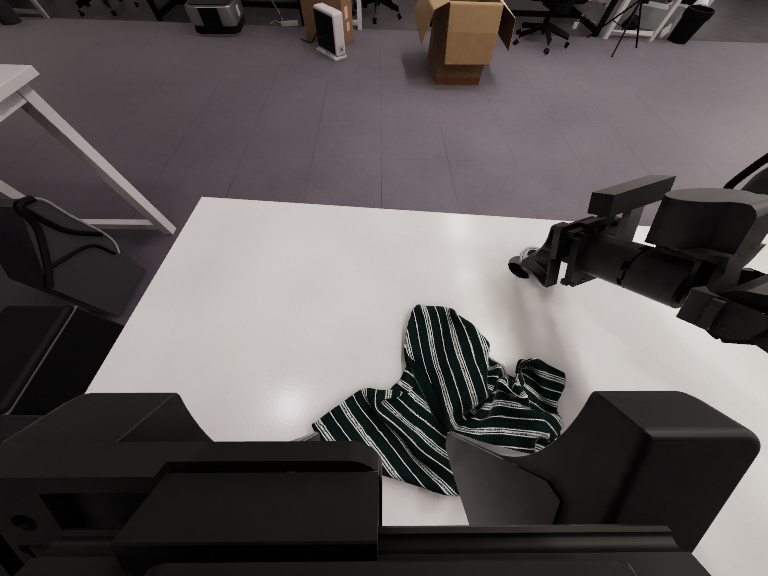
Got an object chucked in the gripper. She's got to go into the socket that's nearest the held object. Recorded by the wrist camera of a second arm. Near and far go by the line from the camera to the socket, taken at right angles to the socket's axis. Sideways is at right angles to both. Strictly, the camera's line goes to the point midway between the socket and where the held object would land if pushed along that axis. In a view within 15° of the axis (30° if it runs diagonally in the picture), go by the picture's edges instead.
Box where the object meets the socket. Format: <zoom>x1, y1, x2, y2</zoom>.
<zoom>500, 210, 600, 310</zoom>
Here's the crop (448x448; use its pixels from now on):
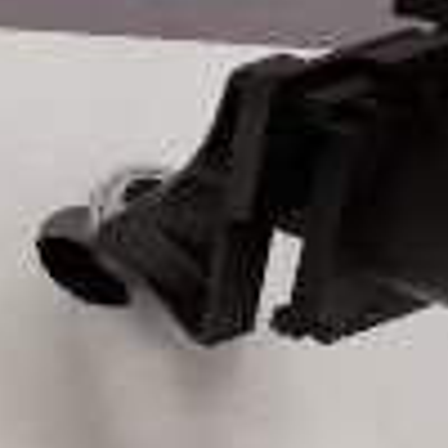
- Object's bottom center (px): [140, 240]
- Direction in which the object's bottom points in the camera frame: [-0.05, 0.35, 0.94]
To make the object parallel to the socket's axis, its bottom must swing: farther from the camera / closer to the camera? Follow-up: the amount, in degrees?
Closer, 5°
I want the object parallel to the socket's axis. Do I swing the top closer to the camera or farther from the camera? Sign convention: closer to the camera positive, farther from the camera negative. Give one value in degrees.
-5
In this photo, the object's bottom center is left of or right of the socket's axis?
Right
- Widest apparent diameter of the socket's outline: 130 px
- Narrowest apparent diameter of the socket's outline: 91 px
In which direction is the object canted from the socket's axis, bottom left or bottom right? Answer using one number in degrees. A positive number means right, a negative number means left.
-7
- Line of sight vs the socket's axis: 44°
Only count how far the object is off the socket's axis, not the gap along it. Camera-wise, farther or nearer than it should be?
Farther
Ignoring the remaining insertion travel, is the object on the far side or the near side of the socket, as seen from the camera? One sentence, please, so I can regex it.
It is on the far side.
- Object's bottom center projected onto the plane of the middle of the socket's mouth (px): [133, 247]
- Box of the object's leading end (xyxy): [86, 192, 194, 289]
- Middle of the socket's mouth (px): [97, 255]
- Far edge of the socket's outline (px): [129, 222]
